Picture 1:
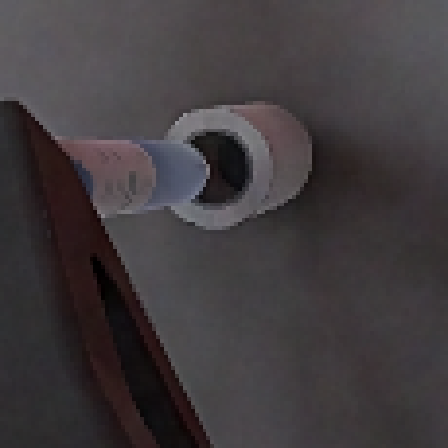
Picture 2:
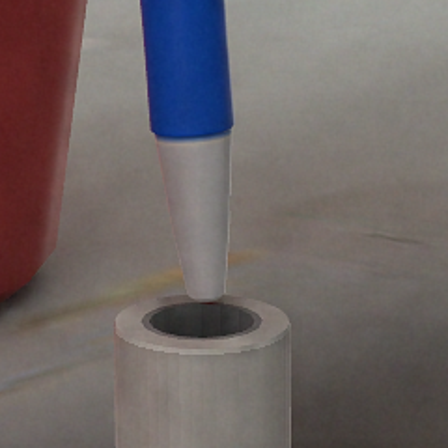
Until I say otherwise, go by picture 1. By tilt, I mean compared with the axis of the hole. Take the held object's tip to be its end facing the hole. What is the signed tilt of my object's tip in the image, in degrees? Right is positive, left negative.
-5°

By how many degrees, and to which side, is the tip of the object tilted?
5° to the left

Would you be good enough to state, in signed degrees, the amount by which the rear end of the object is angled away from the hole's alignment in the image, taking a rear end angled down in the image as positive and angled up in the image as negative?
-3°

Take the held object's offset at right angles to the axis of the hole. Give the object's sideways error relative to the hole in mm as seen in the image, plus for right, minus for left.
-2 mm
